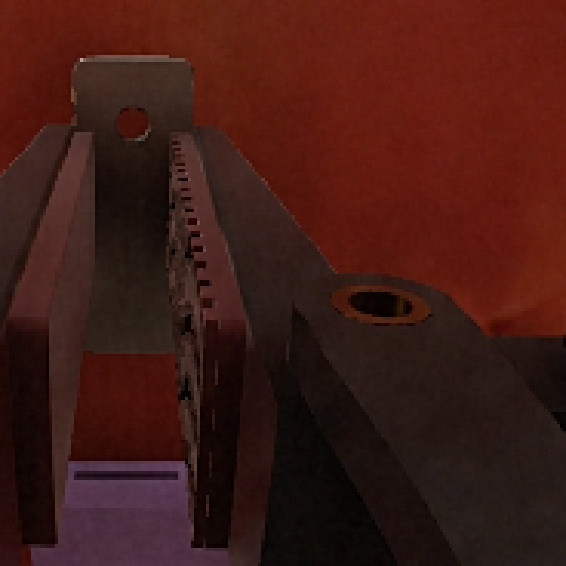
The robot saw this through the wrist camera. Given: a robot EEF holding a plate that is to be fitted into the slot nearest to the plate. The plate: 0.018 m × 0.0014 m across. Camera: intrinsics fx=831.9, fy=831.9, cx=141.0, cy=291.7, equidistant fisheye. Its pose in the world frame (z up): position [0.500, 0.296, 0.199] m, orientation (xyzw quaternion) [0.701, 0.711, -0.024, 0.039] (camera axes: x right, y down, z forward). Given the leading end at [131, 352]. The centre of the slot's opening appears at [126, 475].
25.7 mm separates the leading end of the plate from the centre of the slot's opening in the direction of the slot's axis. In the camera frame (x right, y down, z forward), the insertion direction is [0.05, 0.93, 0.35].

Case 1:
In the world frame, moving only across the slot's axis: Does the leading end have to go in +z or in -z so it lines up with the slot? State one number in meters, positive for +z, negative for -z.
-0.0021

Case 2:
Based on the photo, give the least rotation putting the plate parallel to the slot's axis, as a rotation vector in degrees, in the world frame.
[1, -1, 3]

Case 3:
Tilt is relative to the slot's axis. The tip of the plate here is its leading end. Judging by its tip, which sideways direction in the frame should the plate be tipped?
Right

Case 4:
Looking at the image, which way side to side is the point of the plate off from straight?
Left

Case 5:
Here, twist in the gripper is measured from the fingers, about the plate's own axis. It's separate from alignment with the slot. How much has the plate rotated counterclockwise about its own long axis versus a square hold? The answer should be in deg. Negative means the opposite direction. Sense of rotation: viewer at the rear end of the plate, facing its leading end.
2

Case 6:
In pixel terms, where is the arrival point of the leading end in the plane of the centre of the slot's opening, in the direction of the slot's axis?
[139, 482]

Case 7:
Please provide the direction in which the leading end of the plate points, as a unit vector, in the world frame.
[0.94, -0.03, -0.35]

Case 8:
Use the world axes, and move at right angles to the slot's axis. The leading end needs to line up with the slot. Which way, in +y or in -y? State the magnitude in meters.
0.0025 m -y

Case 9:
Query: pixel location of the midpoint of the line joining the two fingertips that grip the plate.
[131, 203]

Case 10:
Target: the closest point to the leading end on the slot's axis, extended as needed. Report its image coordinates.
[117, 347]
